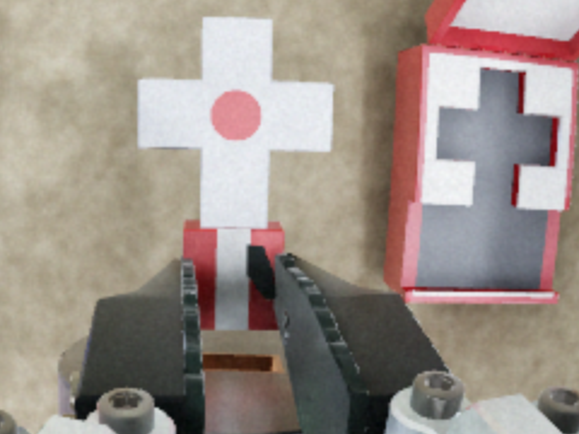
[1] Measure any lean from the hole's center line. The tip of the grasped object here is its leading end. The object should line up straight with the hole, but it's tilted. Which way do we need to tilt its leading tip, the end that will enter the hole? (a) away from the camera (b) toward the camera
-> b
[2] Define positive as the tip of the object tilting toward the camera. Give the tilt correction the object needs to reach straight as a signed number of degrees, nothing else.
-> 5
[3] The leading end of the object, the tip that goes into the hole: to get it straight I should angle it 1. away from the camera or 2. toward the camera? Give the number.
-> 2
